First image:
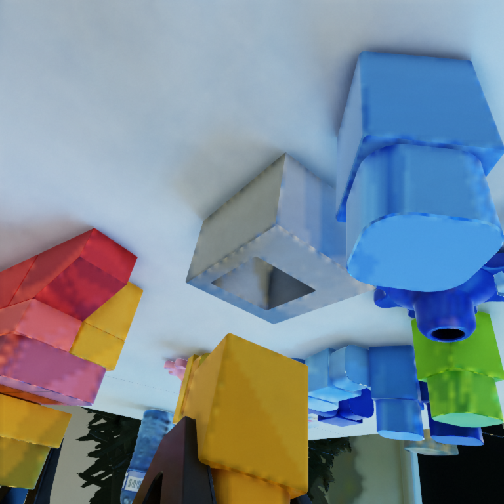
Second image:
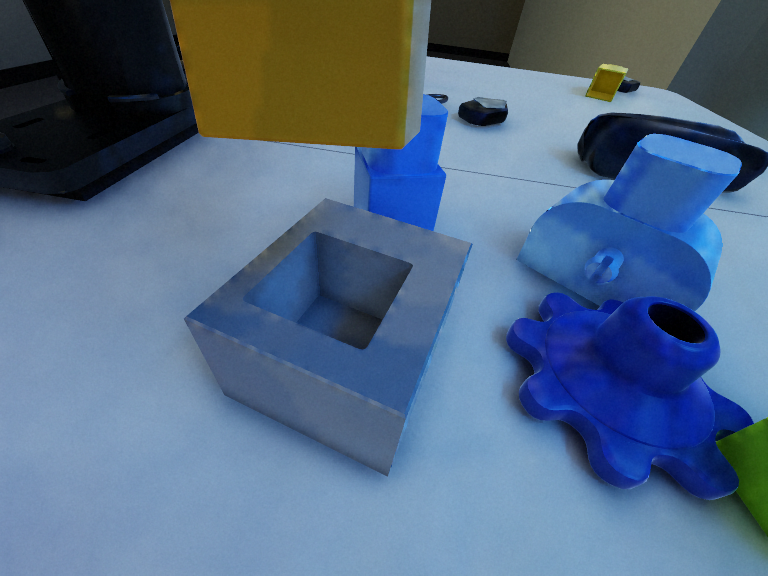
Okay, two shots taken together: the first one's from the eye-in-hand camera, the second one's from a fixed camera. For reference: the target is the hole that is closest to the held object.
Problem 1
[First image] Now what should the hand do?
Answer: Tilt the held object's tail end 15° away from the camera, pivoting on its leading end. Turn it 12° clockwise, as seen from its tail end. Move the held object 1.9 mm away from the camera. Then slide it straight in.
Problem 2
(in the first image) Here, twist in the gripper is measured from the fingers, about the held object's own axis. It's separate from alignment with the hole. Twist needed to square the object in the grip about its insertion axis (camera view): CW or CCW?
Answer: CW
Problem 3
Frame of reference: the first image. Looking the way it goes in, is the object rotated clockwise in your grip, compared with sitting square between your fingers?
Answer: No
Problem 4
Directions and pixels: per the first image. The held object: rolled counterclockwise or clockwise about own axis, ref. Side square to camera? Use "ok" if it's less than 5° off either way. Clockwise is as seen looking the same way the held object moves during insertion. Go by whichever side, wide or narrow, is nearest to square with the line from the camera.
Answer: clockwise
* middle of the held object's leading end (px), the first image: (248, 369)
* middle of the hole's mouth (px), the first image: (261, 286)
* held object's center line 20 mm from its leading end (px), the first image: (240, 426)
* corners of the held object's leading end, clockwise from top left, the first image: (228, 331), (309, 365), (265, 399), (193, 372)
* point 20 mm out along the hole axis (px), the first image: (255, 331)
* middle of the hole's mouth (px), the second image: (334, 280)
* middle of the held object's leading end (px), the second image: (329, 134)
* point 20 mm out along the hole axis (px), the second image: (333, 211)
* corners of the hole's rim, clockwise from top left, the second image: (240, 299), (313, 230), (414, 264), (364, 351)
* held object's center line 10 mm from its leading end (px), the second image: (326, 68)
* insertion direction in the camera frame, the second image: [-0.09, 0.71, 0.70]
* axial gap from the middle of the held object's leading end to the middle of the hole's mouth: 34.9 mm
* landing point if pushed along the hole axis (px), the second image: (333, 275)
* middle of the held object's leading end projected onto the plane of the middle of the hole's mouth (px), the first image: (261, 284)
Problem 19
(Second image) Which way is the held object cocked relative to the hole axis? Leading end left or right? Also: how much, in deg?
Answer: 1° right
